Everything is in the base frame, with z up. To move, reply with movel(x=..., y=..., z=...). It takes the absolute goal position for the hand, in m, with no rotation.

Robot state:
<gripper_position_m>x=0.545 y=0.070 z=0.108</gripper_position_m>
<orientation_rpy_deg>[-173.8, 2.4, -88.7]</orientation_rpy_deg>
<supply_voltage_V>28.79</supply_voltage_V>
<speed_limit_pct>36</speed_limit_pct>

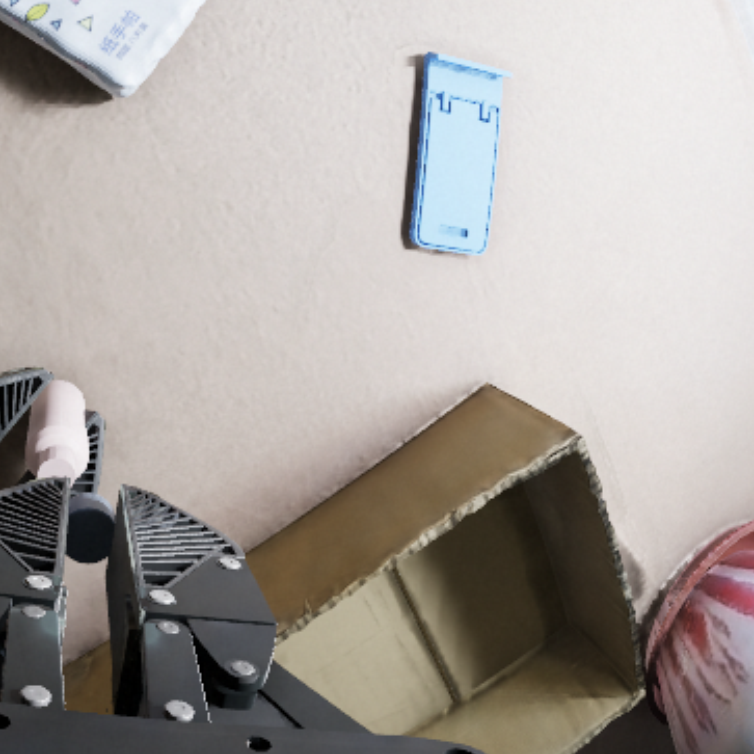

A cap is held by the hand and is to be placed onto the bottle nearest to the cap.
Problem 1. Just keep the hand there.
movel(x=0.545, y=0.070, z=0.108)
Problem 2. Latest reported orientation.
[-173.8, 2.4, -88.7]
